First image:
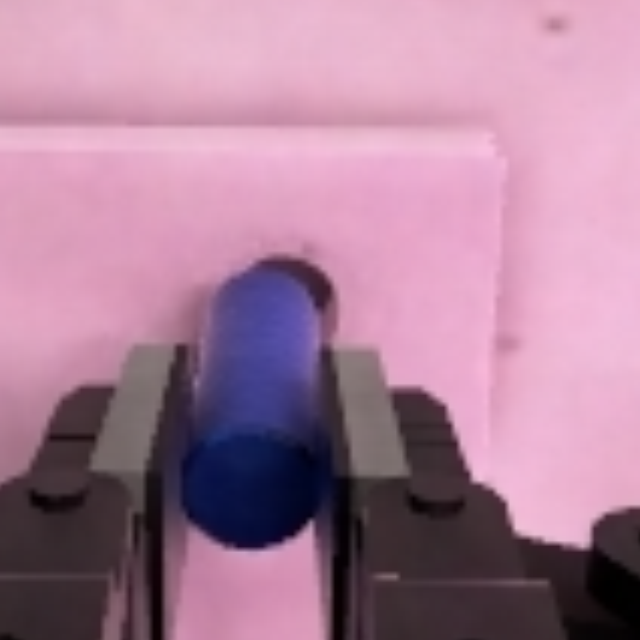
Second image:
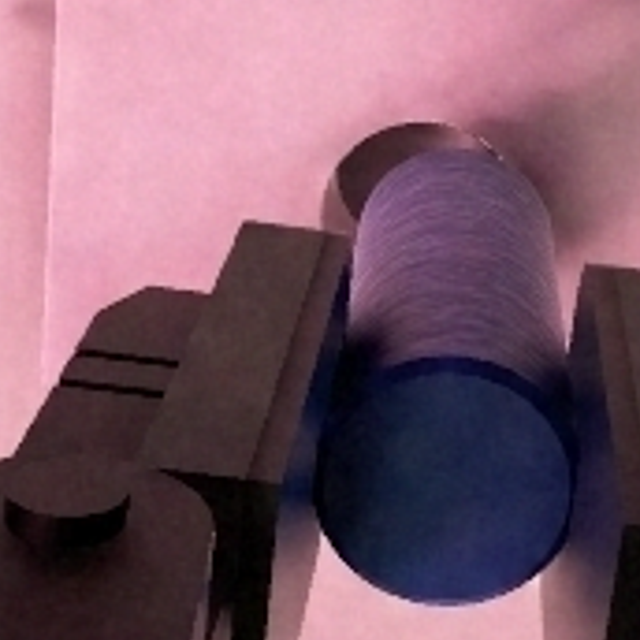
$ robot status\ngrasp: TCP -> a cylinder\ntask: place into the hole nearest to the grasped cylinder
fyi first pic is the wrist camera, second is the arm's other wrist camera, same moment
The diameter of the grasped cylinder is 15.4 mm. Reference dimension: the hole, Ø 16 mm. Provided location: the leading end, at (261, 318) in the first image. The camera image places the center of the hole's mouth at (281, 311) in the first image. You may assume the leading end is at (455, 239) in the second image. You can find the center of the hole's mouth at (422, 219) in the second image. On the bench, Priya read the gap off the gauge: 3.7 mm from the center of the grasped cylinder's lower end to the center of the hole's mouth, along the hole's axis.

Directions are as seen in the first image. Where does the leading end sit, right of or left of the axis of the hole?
left
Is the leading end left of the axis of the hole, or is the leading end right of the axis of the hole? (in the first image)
left
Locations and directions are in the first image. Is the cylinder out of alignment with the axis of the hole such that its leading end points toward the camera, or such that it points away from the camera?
toward
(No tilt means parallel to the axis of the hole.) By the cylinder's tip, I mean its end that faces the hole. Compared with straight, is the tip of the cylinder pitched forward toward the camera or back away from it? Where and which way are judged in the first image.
The tip is pitched forward toward the camera.
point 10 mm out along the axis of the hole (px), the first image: (281, 336)
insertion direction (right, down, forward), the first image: [0.00, -0.37, 0.93]
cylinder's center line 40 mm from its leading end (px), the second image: (449, 429)
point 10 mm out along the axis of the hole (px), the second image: (418, 259)
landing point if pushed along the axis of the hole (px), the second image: (455, 224)
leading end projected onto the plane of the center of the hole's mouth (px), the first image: (262, 309)
